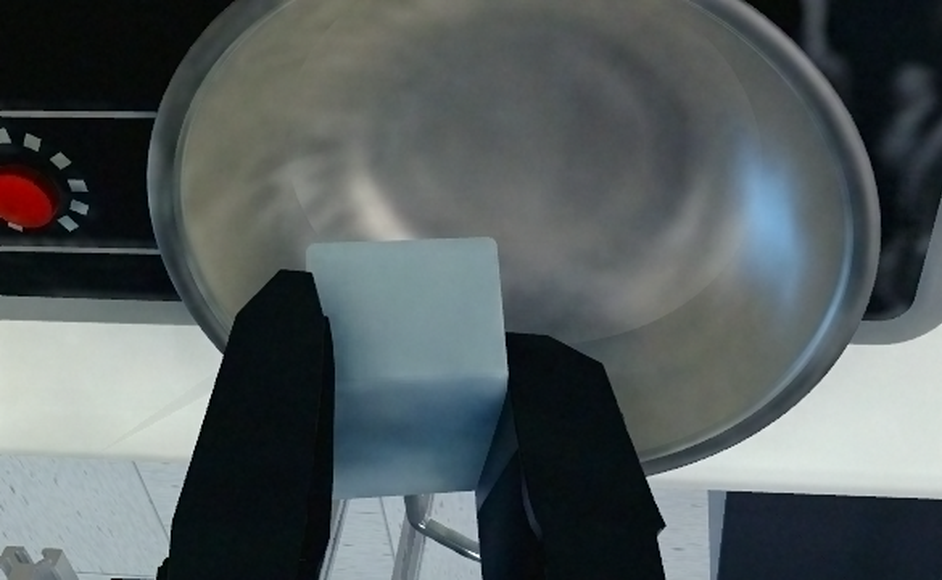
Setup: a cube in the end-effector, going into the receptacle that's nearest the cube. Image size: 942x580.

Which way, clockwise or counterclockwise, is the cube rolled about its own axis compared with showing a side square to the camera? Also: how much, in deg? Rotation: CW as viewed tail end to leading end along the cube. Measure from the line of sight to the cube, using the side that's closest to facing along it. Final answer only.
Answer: 0°

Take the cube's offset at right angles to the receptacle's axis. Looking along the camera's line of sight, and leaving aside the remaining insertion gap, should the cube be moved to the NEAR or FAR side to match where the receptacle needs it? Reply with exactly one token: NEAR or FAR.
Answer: NEAR

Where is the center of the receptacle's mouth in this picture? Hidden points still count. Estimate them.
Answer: [503, 265]

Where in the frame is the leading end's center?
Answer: [404, 303]

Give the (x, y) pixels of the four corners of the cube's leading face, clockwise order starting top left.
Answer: [306, 240], [496, 233], [491, 359], [322, 366]

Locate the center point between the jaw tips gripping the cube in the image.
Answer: [409, 332]

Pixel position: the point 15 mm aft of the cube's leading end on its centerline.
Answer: [407, 388]

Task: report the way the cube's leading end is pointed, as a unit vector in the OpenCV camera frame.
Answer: [-0.09, -0.72, 0.69]

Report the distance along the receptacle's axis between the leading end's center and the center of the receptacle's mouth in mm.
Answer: 5 mm

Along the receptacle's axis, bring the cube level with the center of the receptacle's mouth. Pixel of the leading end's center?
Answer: [410, 280]

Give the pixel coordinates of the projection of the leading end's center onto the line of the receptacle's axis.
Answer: [499, 289]
